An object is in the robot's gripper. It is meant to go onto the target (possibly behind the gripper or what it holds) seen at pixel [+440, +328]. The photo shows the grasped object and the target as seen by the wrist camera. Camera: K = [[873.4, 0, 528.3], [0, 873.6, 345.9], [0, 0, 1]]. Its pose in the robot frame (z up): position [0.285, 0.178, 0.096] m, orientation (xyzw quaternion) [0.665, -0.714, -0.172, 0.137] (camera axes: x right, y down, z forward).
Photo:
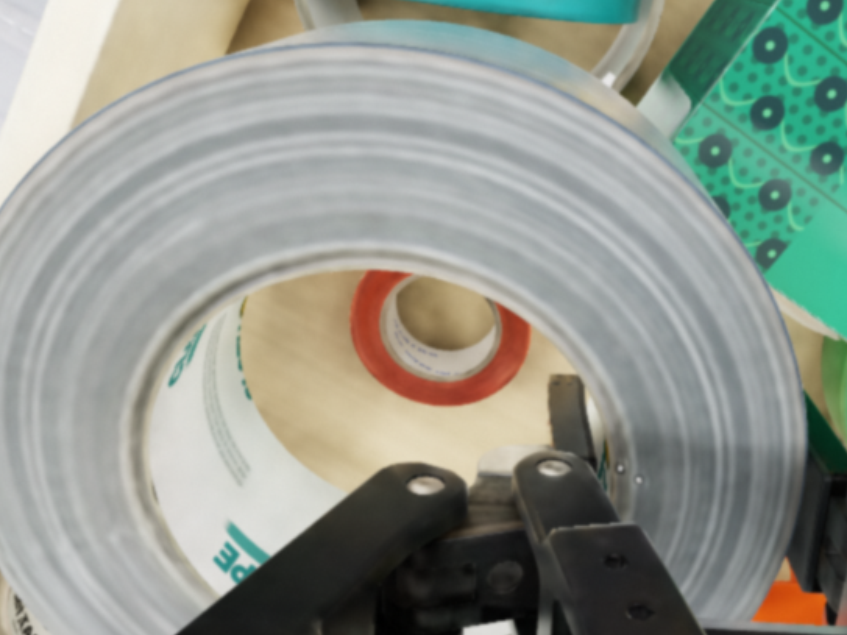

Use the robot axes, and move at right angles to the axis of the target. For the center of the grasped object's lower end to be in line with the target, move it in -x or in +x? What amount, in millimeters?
20.7 mm -x
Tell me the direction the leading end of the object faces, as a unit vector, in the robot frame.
[-0.02, 0.02, -1.00]
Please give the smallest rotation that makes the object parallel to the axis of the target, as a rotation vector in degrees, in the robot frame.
[-1, -1, 0]
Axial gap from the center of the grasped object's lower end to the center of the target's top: 64.6 mm
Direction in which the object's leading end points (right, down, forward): [0.02, -0.41, 0.91]
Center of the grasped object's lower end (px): (418, 362)
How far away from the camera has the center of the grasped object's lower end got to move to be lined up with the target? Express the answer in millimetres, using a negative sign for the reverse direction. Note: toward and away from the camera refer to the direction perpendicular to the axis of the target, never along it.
21.3
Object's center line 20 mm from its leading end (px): (404, 406)
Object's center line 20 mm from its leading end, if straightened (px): (402, 408)
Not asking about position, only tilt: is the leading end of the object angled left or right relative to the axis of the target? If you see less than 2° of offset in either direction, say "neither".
neither
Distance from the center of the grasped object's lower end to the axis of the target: 21.5 mm
